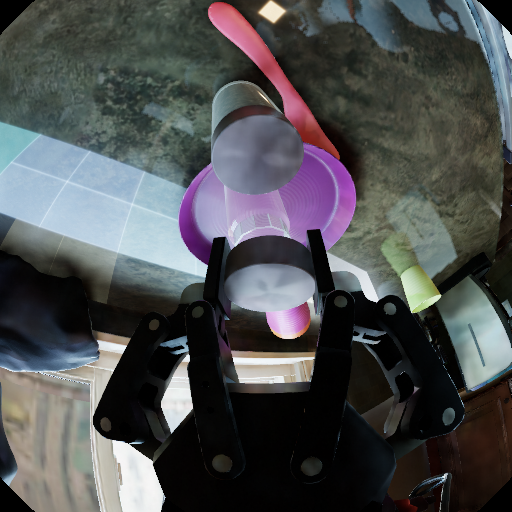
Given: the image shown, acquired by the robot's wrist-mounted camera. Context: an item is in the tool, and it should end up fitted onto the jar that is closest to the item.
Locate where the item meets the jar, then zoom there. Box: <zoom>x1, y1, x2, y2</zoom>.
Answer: <zoom>150, 110, 360, 320</zoom>
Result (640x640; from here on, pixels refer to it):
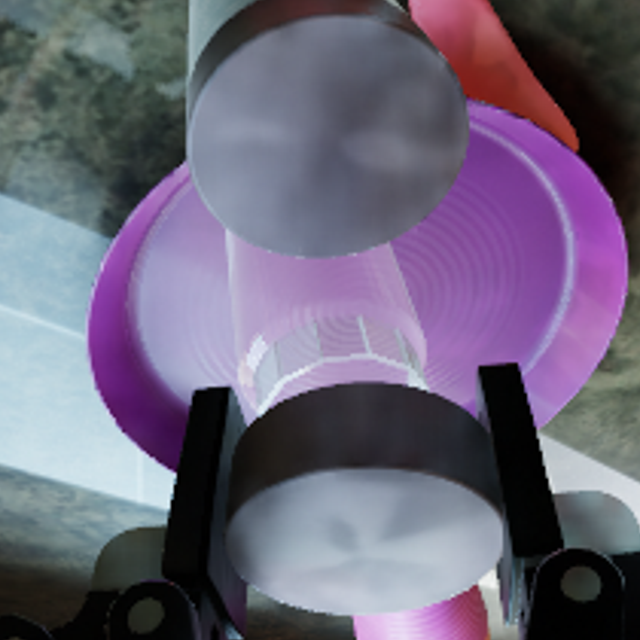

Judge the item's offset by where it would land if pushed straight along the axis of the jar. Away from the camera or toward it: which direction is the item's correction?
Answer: Away from the camera.

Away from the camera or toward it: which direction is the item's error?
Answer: Toward the camera.

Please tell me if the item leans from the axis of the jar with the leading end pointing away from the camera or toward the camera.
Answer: Away

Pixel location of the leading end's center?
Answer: [363, 474]

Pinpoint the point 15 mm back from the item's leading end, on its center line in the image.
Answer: [366, 554]

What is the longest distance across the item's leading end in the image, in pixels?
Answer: 264 px

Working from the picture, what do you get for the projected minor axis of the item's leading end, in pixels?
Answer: 164 px

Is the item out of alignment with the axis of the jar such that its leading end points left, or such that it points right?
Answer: Right

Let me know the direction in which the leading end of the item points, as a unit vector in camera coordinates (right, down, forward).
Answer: [0.01, -0.76, 0.64]

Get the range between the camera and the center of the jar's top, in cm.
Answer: 14.9 cm

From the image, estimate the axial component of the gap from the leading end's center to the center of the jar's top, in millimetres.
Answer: 29.4 mm

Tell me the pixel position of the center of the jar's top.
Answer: [344, 415]

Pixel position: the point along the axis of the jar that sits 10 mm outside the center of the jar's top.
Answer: [352, 453]

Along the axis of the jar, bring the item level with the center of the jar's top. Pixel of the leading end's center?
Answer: [334, 347]

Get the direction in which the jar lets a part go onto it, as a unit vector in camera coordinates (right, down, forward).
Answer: [-0.15, -0.79, 0.60]
